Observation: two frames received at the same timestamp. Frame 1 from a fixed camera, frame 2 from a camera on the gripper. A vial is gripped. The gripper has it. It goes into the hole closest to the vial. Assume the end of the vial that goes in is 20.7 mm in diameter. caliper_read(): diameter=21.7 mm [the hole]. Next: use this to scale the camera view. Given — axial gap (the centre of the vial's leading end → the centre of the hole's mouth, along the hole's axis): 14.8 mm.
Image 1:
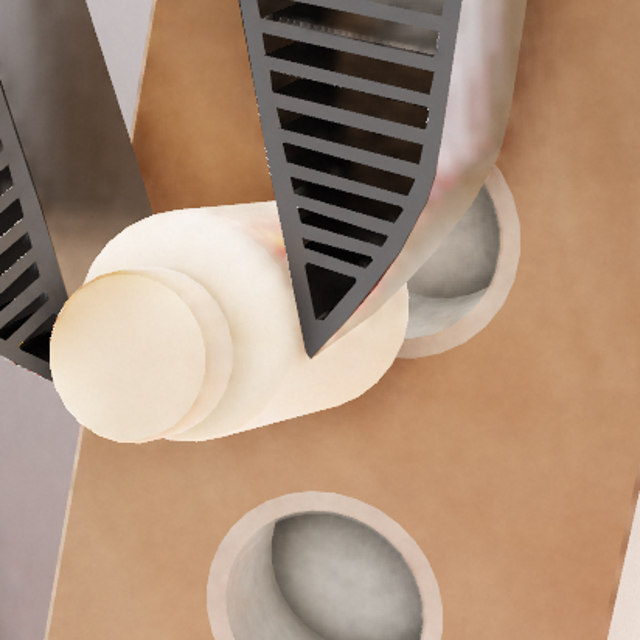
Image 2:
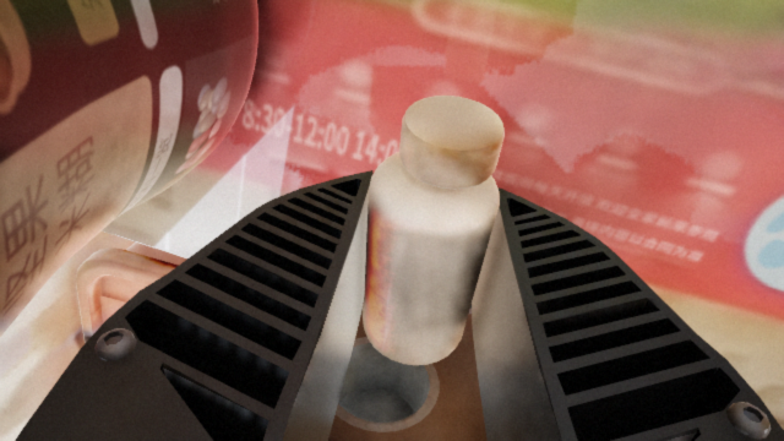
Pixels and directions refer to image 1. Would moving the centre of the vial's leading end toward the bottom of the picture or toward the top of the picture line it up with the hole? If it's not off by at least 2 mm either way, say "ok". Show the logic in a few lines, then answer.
Leading end at (313, 303), hole at (396, 234)
Gap along the axis ≈ 14.8 mm
Pushed straight in, it lands at (355, 266)
Its miss has a component of 34.2 px toward the bottom of the picture
Scale that way ≈ 9.56 px/mm
Offset = 34.2 / 9.56 = 3.6 mm
Answer: up

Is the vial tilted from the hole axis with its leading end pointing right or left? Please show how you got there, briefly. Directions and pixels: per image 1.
Leading end at (313, 303)
30 mm back along its center line: (208, 324)
If it were straight, that would be at (219, 387)
The difference has a component of 10.8 px left
At about 10.59 px/mm, that's 10.8 / 10.59 = 1.0 mm
Its back end leans asin(1.0 / 30) = 2° that way, so its leading end points right
Answer: right

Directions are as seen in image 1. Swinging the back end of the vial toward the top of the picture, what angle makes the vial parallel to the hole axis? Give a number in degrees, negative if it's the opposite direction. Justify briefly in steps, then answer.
Leading end at (313, 303)
30 mm back along its center line: (208, 324)
If it were straight, that would be at (219, 387)
The difference has a component of 60.2 px toward the top of the picture
At about 10.65 px/mm, that's 60.2 / 10.65 = 5.7 mm
Its back end leans asin(5.7 / 30) = 11° that way, so its leading end points toward the bottom of the picture
Answer: -11

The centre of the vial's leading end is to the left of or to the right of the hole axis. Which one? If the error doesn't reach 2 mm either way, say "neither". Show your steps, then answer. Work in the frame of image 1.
Leading end at (313, 303), hole at (396, 234)
Gap along the axis ≈ 14.8 mm
Pushed straight in, it lands at (355, 266)
Its miss has a component of 41.9 px left
Scale that way ≈ 9.53 px/mm
Offset = 41.9 / 9.53 = 4.4 mm
Answer: left
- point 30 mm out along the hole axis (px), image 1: (311, 310)
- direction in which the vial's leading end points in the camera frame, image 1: [0.25, -0.06, 0.97]
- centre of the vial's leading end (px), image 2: (412, 324)
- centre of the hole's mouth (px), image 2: (380, 379)
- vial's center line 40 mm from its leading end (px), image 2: (438, 170)
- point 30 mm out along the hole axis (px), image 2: (394, 270)
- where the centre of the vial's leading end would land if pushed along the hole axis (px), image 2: (404, 374)

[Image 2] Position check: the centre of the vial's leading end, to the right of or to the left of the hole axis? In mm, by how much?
right, 5.0 mm

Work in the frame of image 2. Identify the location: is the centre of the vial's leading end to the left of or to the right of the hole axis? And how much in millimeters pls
right, 5.0 mm
